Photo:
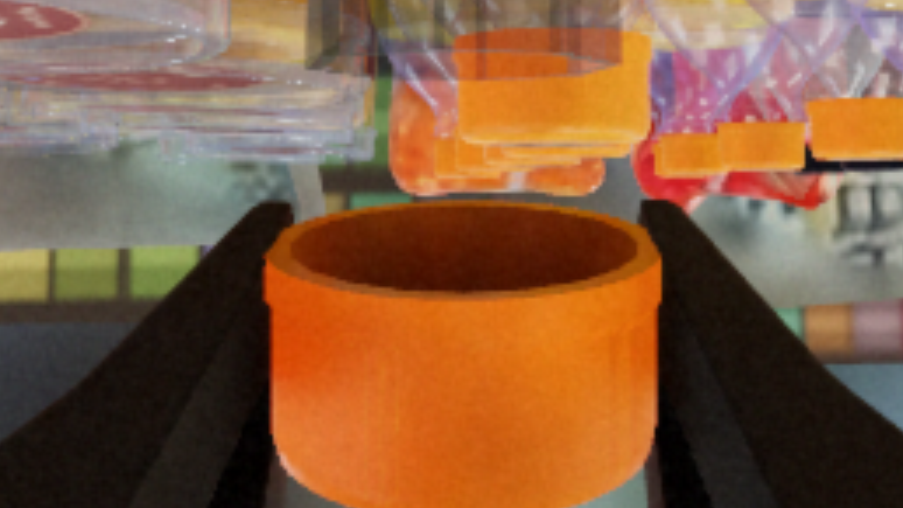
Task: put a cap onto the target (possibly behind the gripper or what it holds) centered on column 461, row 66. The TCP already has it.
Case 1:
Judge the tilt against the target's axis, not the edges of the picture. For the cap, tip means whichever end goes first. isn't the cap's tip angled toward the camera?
yes
